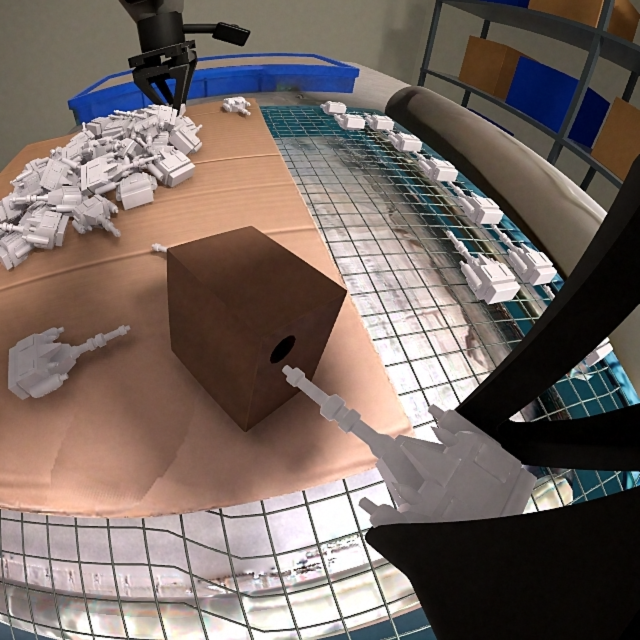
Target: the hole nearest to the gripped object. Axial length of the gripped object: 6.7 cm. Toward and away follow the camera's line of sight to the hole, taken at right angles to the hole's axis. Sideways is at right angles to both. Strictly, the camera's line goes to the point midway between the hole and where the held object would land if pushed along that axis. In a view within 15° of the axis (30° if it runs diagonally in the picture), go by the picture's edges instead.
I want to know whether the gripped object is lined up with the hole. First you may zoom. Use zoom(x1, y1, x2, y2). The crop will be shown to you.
zoom(190, 280, 380, 470)
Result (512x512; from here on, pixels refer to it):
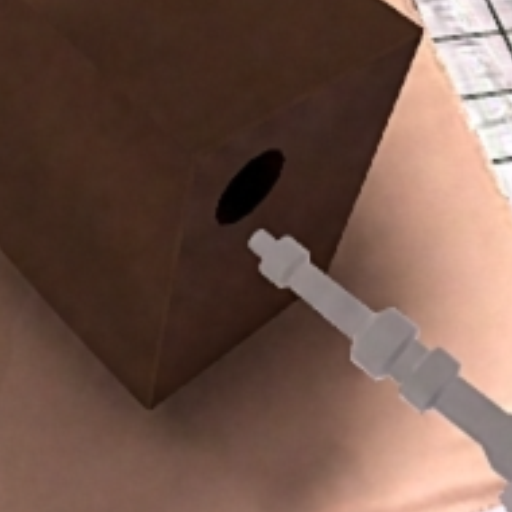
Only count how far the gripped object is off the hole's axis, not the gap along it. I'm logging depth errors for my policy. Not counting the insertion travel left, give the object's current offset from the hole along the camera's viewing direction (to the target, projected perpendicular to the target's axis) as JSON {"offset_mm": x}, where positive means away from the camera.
{"offset_mm": -6.1}
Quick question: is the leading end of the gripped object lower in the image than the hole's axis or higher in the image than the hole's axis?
lower
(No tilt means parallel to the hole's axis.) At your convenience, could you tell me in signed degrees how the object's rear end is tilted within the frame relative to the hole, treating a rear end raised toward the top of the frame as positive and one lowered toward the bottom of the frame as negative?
+2°
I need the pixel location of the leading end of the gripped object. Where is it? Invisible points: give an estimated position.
(255, 238)
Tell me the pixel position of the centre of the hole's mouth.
(250, 187)
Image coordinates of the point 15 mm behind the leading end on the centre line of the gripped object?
(376, 337)
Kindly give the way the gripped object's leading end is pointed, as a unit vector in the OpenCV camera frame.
[-0.76, -0.55, 0.35]
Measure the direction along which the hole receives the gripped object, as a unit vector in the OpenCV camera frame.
[-0.74, -0.57, 0.36]
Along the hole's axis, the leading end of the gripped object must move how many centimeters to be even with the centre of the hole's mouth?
0.64 cm
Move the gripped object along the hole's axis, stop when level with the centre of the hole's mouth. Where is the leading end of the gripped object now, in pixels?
(210, 197)
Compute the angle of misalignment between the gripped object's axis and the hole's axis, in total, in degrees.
2
